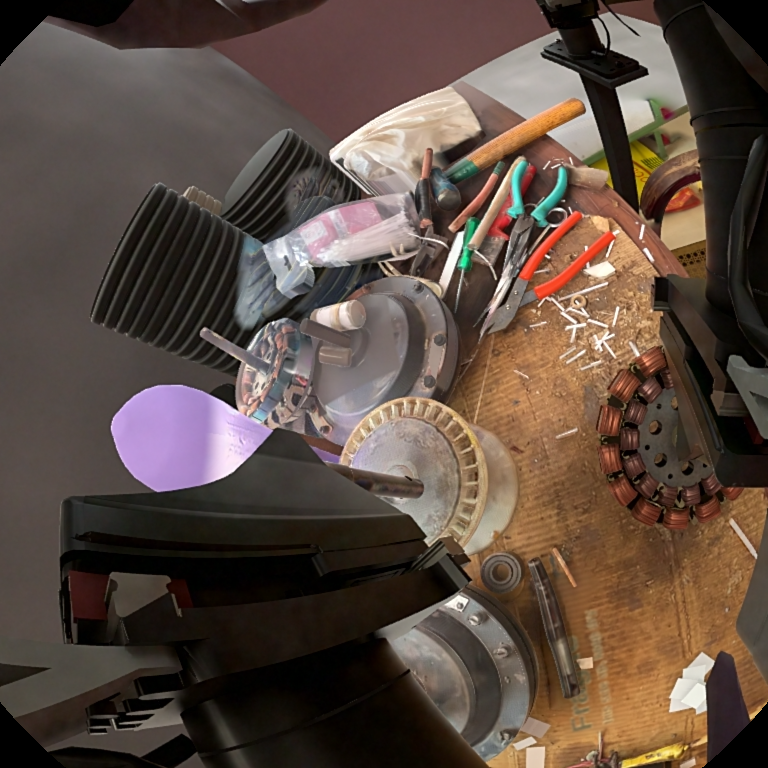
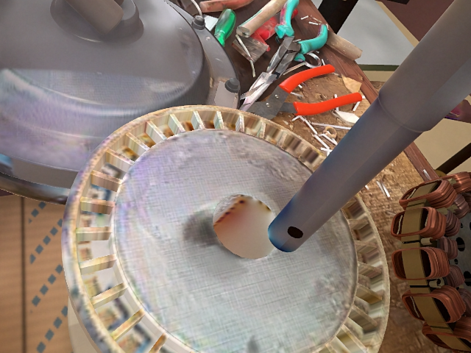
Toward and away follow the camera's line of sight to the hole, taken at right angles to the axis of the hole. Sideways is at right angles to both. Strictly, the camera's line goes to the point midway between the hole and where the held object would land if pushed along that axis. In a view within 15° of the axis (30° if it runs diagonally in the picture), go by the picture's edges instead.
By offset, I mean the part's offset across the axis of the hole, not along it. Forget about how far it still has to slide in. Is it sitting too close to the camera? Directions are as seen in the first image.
Yes

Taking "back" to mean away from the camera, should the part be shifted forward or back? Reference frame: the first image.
back

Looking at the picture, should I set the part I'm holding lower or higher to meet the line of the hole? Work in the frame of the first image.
higher

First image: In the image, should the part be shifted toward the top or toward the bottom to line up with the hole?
Toward the top

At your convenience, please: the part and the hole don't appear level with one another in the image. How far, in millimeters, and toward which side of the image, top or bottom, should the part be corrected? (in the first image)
Toward the top, 2 mm
